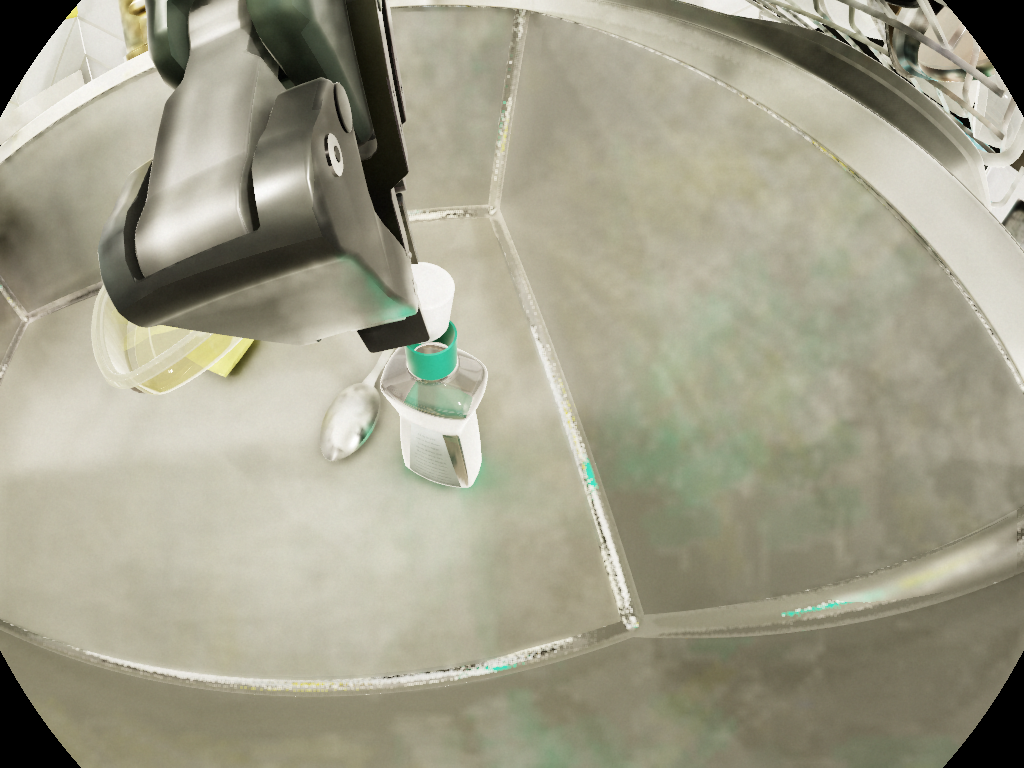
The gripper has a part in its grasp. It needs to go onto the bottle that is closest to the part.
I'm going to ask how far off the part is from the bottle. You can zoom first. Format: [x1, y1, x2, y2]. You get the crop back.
[340, 230, 480, 370]
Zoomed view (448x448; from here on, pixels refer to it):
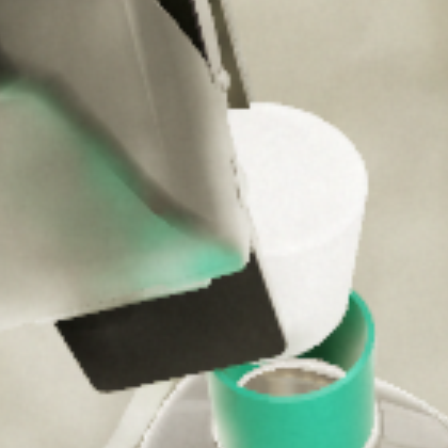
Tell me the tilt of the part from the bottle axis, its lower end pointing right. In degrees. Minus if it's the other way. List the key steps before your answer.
Lower end at (248, 283)
10 mm back along its center line: (254, 224)
If it were straight, that would be at (242, 221)
The difference has a component of 11.4 px right
At about 9.11 px/mm, that's 11.4 / 9.11 = 1.3 mm
Its rear end leans asin(1.3 / 10) = 7° that way, so its lower end points left
Final answer: -7
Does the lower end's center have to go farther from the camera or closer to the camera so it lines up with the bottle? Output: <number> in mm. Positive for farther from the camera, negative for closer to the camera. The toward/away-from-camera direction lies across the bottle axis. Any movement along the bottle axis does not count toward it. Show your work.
Lower end at (248, 283), bottle at (287, 333)
Gap along the axis ≈ 3.7 mm
Pushed straight on, it lands at (251, 305)
Its miss has a component of 31.5 px farther from the camera
Scale that way ≈ 6.41 px/mm
Offset = 31.5 / 6.41 = 4.9 mm
Final answer: -4.9
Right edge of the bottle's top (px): (375, 324)
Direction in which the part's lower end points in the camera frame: [-0.24, 0.53, 0.82]
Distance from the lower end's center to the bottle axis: 6.3 mm
